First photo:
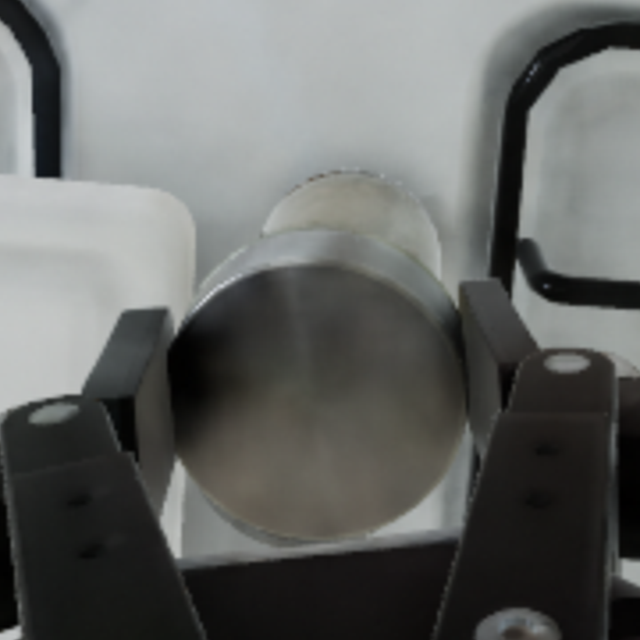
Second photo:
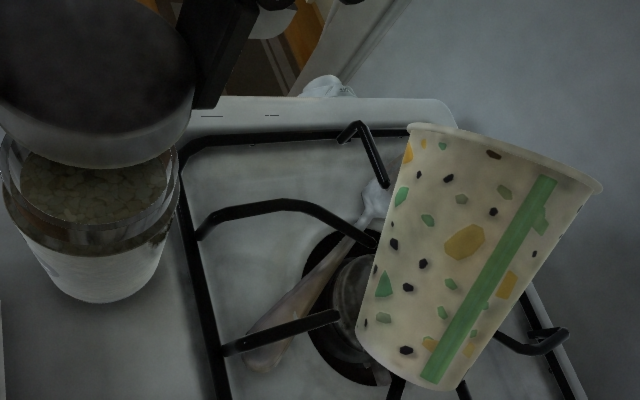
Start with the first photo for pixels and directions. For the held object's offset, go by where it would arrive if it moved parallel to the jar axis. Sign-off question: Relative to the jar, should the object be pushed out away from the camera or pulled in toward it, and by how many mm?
Out away from the camera, 17.2 mm
